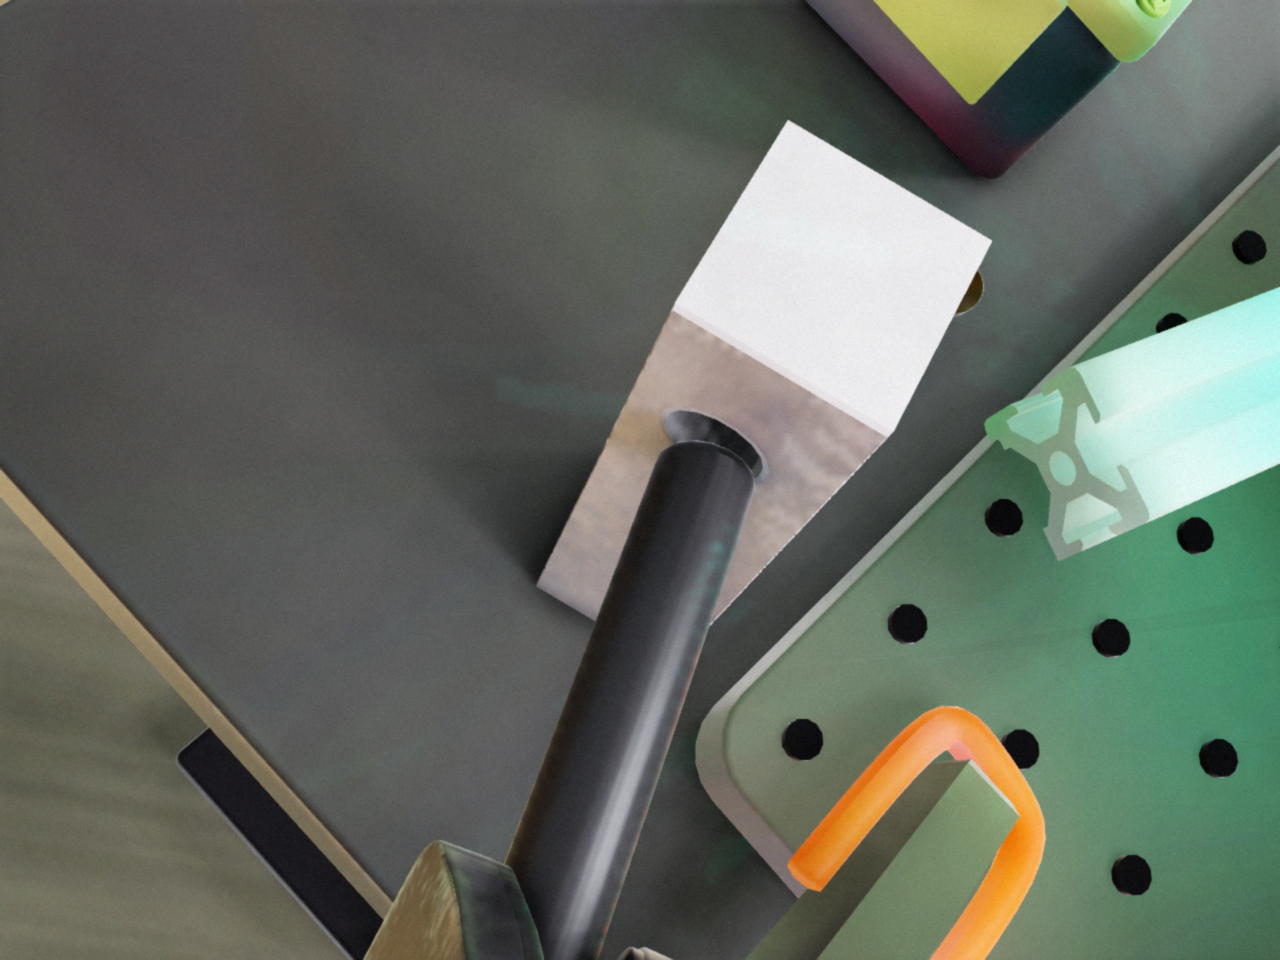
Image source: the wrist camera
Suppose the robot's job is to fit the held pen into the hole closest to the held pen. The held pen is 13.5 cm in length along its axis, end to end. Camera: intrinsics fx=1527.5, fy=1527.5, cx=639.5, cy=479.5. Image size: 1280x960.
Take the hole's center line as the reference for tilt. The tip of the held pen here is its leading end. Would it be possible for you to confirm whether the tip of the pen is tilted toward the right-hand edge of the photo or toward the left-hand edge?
It is tilted toward the left-hand edge.
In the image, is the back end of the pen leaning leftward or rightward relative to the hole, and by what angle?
Rightward, 9°
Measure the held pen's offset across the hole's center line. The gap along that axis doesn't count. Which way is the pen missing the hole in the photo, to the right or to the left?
It's missing it to the right.
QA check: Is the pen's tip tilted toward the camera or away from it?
The tip is tilted 6° away from the camera.
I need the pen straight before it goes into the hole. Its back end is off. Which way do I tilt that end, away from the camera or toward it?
Away from the camera.
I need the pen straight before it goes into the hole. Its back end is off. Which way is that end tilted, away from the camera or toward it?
Toward the camera.
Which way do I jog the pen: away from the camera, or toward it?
toward
